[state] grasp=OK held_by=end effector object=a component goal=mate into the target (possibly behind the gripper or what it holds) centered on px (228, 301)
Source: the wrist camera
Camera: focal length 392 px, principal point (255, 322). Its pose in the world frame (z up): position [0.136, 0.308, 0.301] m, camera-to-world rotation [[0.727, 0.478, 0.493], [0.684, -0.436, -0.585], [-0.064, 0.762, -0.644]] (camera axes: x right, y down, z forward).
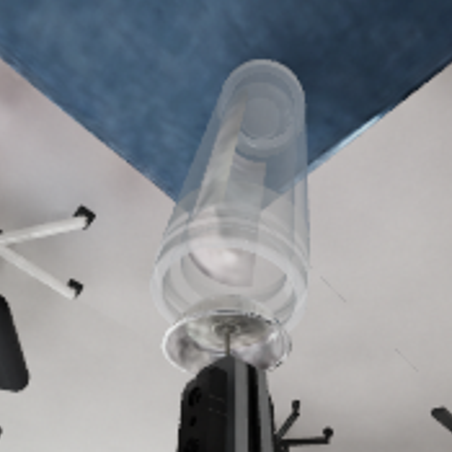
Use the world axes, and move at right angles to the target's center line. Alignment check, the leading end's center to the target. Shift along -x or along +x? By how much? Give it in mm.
2.2 mm -x
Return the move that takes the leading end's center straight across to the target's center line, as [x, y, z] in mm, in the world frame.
[-2.2, 2.3, 0.0]
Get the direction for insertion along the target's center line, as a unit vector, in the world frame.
[0.00, 0.00, -1.00]
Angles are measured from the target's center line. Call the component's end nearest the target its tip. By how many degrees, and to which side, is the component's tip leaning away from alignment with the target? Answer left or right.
6 degrees, left
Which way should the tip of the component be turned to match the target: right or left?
Right
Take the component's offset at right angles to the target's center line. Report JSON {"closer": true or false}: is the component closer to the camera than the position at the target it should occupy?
{"closer": false}
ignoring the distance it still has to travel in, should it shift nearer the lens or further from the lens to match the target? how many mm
nearer the lens, 3.2 mm
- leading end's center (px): (227, 318)
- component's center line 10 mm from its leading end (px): (227, 339)
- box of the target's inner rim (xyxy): [161, 247, 296, 342]
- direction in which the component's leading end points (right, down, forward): [-0.04, -0.81, 0.58]
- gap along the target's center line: 6.0 mm
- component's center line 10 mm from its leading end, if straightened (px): (224, 338)
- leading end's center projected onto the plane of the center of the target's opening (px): (229, 306)
